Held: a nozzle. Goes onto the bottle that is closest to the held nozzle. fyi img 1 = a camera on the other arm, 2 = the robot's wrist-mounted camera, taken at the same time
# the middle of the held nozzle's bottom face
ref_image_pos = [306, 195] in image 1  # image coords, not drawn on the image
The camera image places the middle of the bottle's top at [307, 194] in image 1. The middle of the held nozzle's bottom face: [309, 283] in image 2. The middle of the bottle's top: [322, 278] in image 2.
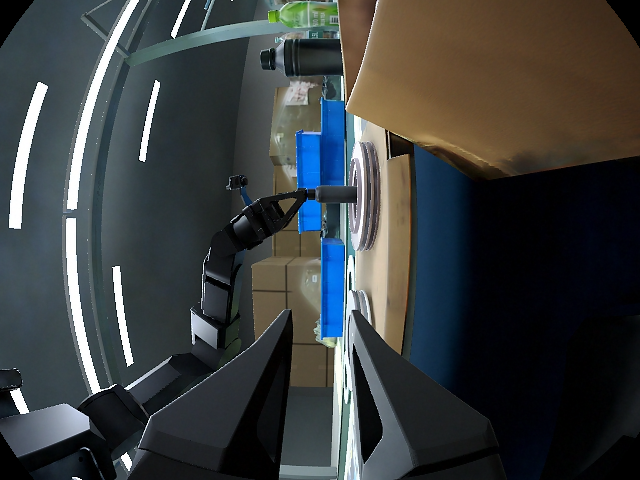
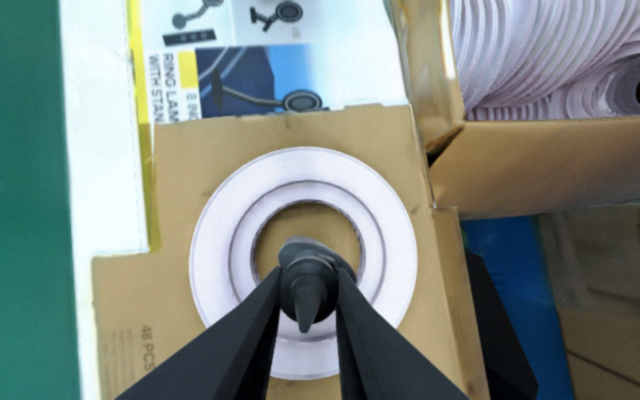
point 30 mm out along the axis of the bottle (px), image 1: [291, 194]
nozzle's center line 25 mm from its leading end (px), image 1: [292, 194]
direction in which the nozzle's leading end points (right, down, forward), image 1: [0.99, 0.07, -0.09]
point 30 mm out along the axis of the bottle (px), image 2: [332, 298]
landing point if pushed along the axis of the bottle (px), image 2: [308, 281]
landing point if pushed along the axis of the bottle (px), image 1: [308, 195]
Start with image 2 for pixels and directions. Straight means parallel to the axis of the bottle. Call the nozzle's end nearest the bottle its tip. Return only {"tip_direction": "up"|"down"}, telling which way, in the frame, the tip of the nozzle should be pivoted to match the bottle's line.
{"tip_direction": "up"}
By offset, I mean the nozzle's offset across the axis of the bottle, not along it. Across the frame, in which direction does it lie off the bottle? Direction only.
left
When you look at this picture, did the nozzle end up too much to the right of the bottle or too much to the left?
left
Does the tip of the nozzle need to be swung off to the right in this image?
No.
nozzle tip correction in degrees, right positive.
-5.3
